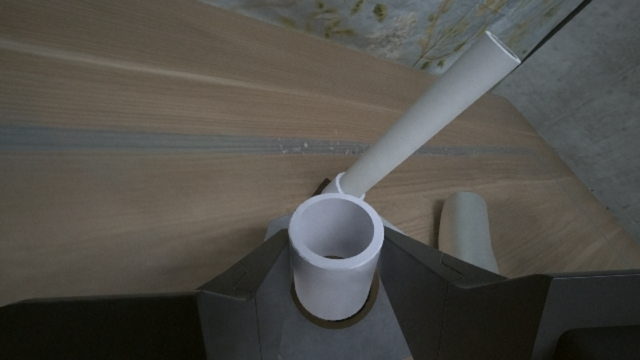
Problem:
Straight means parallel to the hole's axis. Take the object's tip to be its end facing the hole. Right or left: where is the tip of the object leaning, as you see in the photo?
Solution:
left
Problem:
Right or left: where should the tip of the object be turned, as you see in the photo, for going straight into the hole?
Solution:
right
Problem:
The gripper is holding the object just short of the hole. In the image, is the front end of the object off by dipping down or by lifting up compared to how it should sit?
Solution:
down
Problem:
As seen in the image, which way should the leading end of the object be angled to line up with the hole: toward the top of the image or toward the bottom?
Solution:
top
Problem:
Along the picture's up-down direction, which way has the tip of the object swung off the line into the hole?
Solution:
Downward
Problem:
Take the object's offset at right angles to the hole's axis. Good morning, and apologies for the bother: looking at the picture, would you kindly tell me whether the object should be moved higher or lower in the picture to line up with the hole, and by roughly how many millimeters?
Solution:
Higher, by 3 mm
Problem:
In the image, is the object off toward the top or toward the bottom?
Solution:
Bottom
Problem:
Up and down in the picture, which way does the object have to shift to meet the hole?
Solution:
Up
